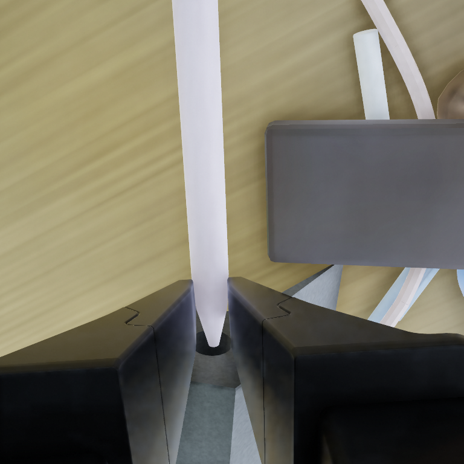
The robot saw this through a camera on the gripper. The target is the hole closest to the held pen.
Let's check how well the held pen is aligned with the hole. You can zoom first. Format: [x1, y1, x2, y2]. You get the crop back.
[150, 250, 310, 410]
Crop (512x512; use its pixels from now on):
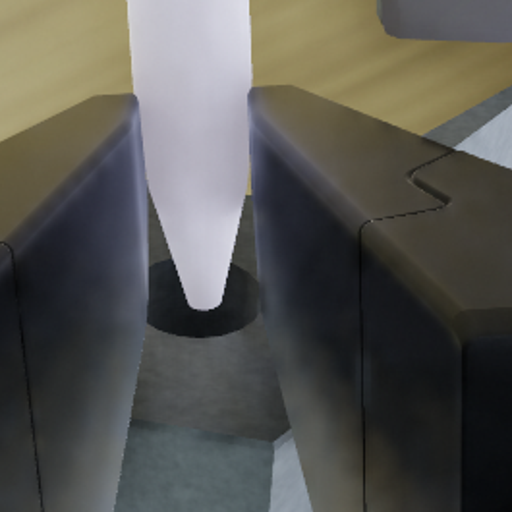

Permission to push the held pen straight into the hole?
Not yet. Swing the held pen's tail end 5.3° to the right, pivoting on its leading end. Shift the held pen 3.7 mm further from the camera. Then push it straight in.
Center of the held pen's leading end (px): x=204, y=300
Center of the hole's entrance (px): x=196, y=295
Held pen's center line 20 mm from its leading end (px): x=194, y=102
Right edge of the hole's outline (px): x=264, y=299
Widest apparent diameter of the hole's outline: 134 px
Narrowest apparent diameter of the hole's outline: 81 px
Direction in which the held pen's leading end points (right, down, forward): [0.03, 0.92, 0.39]
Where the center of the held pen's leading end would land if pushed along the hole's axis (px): x=203, y=320
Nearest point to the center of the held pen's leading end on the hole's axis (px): x=197, y=275
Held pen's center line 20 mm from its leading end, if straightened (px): x=215, y=105
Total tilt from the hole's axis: 5.5°
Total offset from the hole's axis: 3.7 mm
